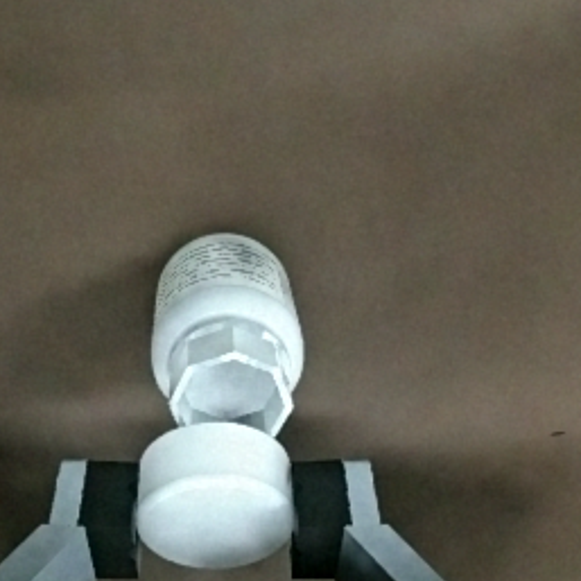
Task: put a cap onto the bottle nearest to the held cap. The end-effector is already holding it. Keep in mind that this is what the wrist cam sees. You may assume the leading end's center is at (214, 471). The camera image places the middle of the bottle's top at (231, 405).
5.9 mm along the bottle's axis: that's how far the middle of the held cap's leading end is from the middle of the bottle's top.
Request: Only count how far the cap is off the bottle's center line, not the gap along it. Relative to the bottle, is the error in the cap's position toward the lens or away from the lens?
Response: Away from the lens
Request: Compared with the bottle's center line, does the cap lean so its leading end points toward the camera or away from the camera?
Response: Toward
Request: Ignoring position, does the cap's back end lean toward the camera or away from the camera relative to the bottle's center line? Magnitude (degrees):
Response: Away, 13°
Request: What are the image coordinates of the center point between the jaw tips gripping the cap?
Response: (215, 476)
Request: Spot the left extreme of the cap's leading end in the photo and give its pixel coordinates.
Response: (140, 472)
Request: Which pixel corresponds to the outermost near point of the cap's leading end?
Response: (211, 420)
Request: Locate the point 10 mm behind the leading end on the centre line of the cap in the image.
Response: (215, 511)
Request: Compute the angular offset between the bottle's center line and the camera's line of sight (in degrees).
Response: 33°
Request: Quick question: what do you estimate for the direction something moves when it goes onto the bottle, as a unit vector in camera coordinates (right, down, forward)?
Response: [0.00, -0.34, 0.94]
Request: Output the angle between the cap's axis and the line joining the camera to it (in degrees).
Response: 51°
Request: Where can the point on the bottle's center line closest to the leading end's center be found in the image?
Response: (232, 422)
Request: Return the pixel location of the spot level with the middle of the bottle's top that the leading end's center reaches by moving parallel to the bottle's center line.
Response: (214, 453)
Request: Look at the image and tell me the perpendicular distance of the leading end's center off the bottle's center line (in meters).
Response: 0.0120 m
